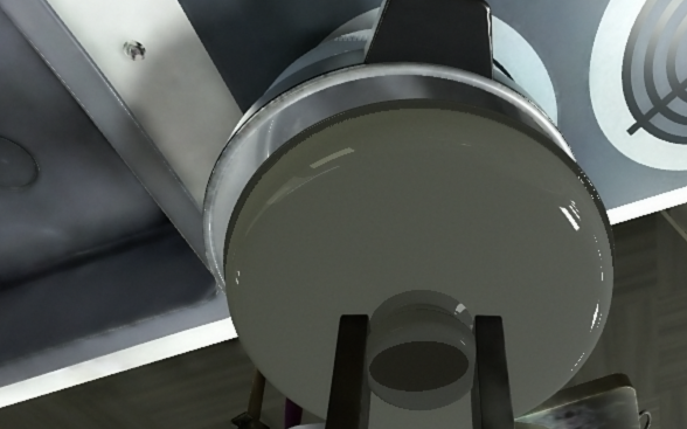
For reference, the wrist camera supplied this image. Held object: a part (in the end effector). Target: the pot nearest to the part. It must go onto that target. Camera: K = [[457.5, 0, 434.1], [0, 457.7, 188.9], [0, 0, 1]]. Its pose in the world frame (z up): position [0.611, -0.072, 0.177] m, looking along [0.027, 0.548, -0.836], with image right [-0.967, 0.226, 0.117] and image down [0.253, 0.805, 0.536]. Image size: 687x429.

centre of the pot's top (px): [403, 250]
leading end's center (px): [421, 284]
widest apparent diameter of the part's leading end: 384 px
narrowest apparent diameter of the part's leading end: 316 px
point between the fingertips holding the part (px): [421, 331]
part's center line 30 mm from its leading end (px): [421, 356]
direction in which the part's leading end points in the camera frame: [-0.02, -0.44, 0.90]
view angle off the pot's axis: 40°
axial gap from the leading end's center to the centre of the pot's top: 10.9 mm
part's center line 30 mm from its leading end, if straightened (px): [432, 365]
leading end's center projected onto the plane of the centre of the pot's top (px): [418, 261]
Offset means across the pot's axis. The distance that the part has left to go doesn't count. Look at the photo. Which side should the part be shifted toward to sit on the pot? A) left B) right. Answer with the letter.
A
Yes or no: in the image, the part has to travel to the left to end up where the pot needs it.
Yes
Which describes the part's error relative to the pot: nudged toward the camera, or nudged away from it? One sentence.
It's nudged away from the camera.
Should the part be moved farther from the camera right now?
No
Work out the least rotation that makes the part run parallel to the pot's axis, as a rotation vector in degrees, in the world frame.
[-8, -4, 0]
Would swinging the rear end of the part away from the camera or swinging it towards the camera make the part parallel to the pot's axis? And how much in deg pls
away, 7°
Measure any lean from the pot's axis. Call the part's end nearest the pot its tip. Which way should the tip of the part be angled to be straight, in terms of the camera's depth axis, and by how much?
Toward the camera, 7°
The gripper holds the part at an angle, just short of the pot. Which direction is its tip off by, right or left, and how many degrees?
Right, 5 degrees
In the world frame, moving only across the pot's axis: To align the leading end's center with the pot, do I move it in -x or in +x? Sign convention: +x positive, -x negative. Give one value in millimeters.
3.5
